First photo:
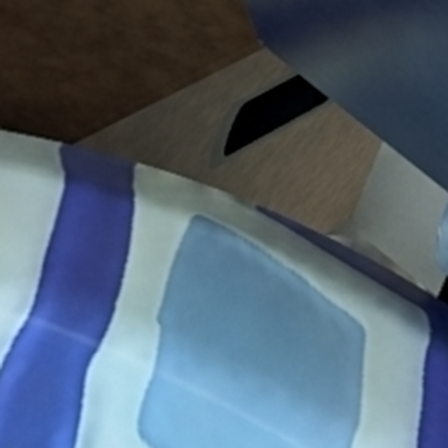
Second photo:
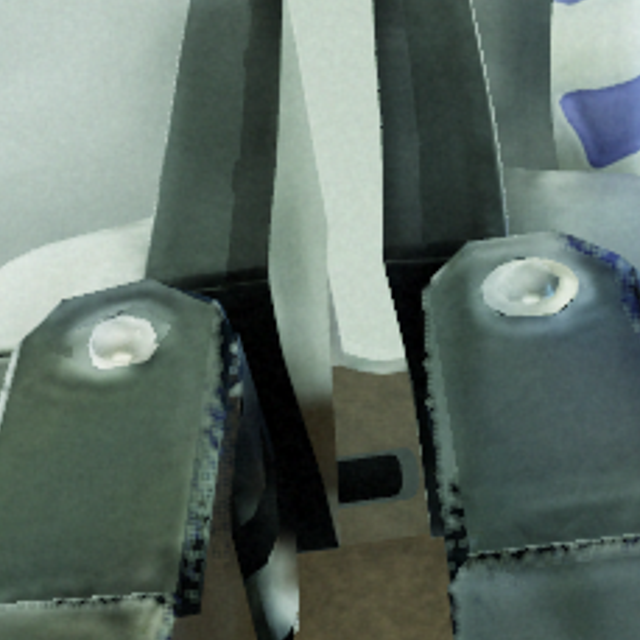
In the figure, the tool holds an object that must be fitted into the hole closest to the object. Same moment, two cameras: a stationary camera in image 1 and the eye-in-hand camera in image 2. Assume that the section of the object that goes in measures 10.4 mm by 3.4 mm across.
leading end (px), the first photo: (295, 250)
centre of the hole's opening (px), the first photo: (287, 102)
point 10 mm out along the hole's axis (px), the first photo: (395, 189)
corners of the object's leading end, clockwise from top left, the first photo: (259, 251), (346, 215), (329, 249), (241, 286)
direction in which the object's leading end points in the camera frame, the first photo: [-0.75, -0.60, 0.27]
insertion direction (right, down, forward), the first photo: [-0.76, -0.60, 0.26]
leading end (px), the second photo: (384, 367)
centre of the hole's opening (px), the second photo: (329, 483)
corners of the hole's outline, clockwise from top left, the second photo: (257, 472), (400, 452), (404, 495), (257, 515)
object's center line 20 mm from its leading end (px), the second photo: (353, 165)
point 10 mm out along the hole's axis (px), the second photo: (310, 391)
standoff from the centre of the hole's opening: 8 mm
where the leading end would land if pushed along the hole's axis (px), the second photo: (397, 436)
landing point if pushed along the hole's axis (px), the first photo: (213, 181)
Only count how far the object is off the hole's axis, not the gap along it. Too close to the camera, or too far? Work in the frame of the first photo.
Too close.
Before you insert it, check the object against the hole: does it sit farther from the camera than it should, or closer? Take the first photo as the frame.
Closer
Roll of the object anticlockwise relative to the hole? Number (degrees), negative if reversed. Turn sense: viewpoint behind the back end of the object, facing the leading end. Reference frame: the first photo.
-11
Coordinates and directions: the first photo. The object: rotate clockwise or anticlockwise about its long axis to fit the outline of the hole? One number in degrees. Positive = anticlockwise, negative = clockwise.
11
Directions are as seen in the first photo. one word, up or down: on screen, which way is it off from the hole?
down
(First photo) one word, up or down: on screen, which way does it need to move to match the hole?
up
